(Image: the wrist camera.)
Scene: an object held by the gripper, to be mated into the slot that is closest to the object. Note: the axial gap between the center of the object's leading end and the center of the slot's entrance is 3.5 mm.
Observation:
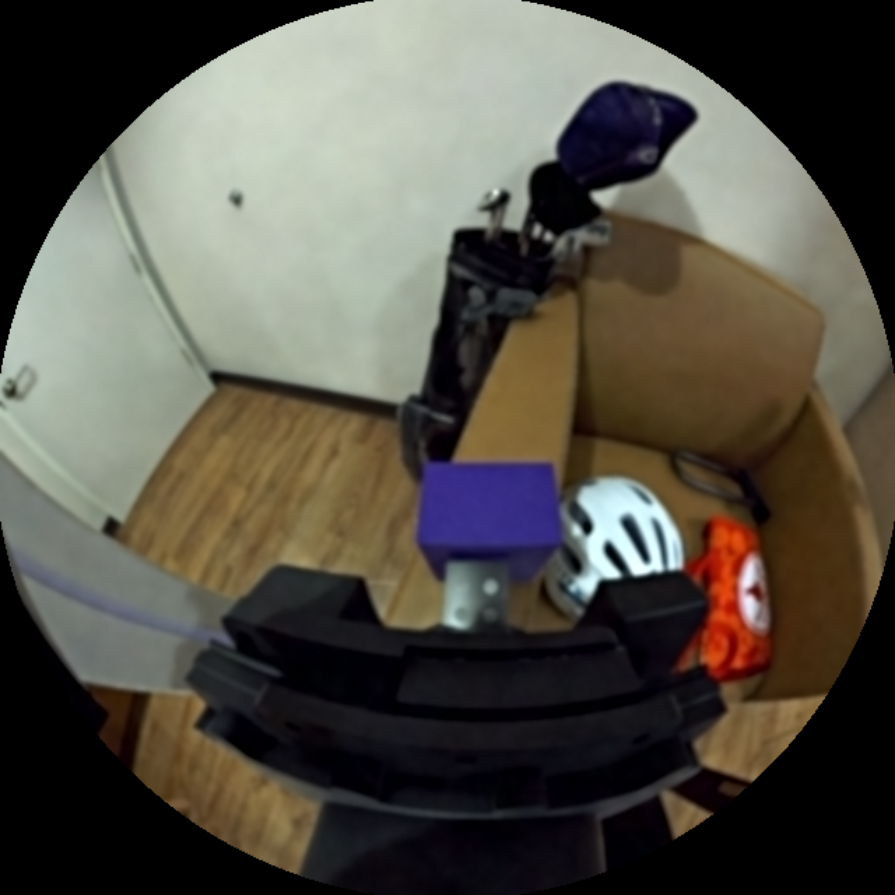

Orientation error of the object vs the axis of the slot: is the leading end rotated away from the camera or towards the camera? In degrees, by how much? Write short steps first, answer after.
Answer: If it were straight, the object would be seen about 75° from end-on
It's seen about 75° from end-on
Its rear end leans 75 - 75 = 0°
Answer: 0 deg
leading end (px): (477, 562)
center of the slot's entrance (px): (479, 554)
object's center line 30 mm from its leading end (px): (475, 618)
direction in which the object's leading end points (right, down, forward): [0.06, -0.80, 0.59]
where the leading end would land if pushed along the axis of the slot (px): (477, 556)
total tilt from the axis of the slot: 0 deg
